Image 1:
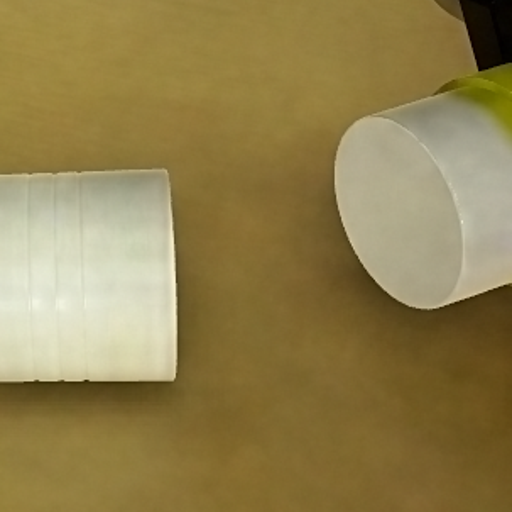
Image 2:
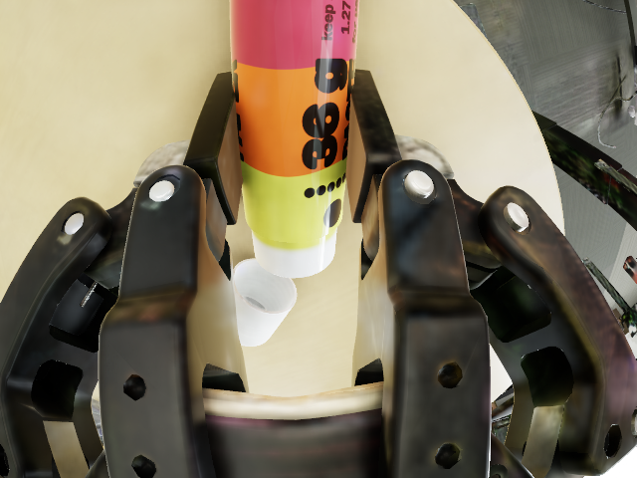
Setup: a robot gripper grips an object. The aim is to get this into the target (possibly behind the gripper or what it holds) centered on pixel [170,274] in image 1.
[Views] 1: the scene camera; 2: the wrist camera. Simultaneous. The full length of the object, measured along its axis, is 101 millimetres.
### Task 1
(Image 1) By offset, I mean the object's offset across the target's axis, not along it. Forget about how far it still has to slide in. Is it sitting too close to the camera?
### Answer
Yes
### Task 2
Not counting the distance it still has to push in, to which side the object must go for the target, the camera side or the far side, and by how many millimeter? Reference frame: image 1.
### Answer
To the far side, 5 mm.
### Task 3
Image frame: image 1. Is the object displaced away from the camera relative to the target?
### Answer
No
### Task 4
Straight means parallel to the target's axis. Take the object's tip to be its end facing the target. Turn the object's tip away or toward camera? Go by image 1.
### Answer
away
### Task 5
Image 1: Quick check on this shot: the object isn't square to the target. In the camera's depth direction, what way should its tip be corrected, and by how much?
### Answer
Away from the camera, 22°
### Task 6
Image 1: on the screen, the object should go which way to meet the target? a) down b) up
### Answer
a
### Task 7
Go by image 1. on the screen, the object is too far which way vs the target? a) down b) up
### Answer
b
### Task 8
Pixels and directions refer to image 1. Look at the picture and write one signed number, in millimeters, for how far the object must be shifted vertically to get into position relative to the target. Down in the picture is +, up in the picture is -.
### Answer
+7 mm
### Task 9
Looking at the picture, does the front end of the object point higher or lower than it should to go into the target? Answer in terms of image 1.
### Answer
lower
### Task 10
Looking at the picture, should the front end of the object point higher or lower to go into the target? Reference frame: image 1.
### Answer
higher
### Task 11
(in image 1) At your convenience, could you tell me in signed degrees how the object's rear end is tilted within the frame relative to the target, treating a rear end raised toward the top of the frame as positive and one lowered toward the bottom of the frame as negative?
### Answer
+15°
